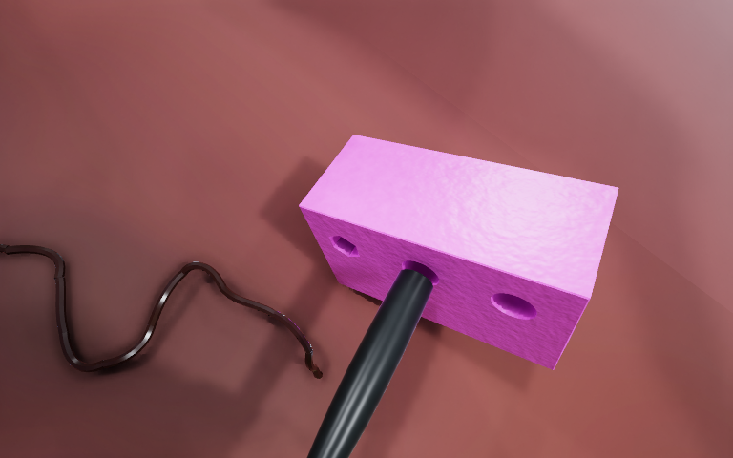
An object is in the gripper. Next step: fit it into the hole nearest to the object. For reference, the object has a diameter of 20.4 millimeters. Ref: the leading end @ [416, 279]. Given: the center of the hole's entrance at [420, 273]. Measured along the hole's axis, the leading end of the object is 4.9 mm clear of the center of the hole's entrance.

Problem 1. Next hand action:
Move the object 1.9 mm farther from the camera. Then slide it straight in.
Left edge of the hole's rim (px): [401, 263]
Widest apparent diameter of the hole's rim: 42 px
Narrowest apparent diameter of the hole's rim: 18 px
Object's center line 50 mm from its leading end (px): [372, 367]
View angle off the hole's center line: 64°
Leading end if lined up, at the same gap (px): [416, 280]
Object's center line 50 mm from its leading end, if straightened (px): [371, 366]
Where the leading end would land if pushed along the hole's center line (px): [420, 271]
